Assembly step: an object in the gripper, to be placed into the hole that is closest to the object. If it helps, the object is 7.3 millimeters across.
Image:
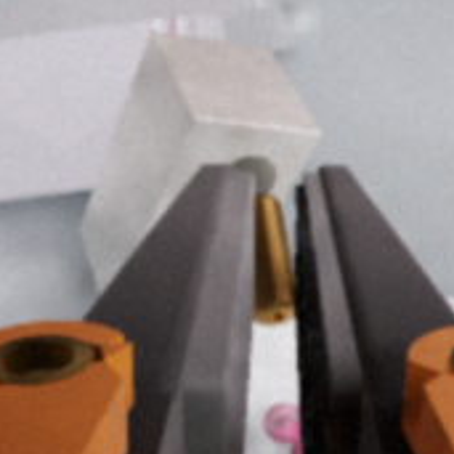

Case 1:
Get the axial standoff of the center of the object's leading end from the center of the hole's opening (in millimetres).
17.0 mm
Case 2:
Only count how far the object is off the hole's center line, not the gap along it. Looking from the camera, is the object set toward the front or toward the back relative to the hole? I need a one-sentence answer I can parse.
It is set toward the front.
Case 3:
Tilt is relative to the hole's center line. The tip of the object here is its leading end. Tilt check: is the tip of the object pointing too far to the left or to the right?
right
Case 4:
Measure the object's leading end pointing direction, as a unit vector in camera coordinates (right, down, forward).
[-0.15, -0.89, 0.43]
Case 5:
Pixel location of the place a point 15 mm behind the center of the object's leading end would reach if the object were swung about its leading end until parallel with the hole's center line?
x=292, y=277
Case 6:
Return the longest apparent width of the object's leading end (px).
48 px
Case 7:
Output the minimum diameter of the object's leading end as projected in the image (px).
26 px
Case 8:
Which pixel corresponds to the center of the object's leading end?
x=256, y=204
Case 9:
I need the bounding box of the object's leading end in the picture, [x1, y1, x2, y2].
[233, 191, 280, 217]
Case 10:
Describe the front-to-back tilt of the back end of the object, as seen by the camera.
Leaning away from the camera
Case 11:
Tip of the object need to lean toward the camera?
No
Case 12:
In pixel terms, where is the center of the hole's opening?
x=242, y=183
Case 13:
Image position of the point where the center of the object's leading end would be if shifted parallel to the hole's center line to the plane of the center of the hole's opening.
x=222, y=135
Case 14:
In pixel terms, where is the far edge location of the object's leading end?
x=263, y=216
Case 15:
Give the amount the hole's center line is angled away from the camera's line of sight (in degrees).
48°
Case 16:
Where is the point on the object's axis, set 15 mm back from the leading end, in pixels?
x=271, y=290
